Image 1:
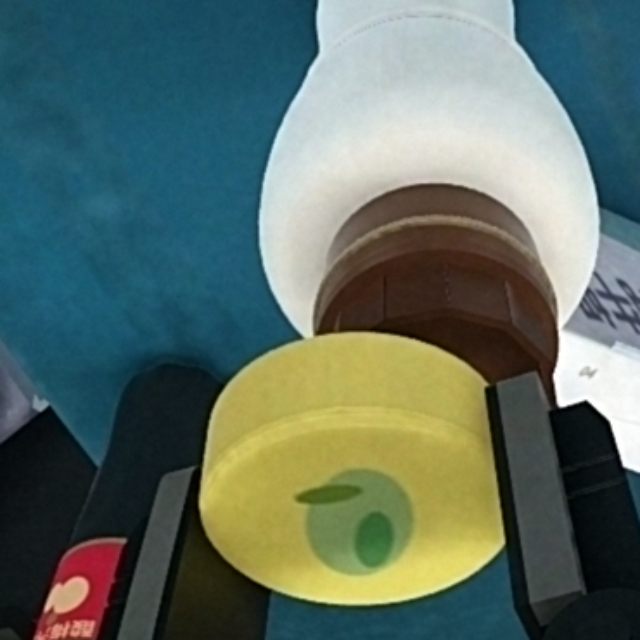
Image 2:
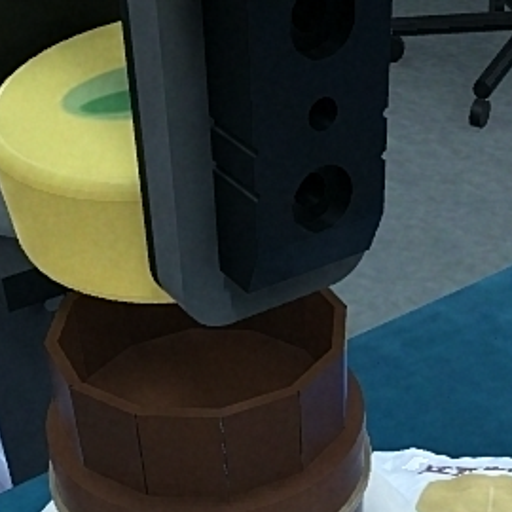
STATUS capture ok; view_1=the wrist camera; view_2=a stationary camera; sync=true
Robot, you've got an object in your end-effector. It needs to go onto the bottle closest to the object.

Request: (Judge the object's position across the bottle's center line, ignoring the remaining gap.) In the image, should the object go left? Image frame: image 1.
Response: No

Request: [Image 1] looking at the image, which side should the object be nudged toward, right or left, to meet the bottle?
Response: right

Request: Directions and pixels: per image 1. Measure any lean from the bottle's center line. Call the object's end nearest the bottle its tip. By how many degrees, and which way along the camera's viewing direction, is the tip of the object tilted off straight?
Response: 6° toward the camera

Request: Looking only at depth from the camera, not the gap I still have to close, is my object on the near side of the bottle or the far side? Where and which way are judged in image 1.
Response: It's on the near side.

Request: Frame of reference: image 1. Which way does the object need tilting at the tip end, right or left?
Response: Right

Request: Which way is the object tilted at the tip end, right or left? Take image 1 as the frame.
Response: Left

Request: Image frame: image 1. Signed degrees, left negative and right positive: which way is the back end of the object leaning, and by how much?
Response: +2°
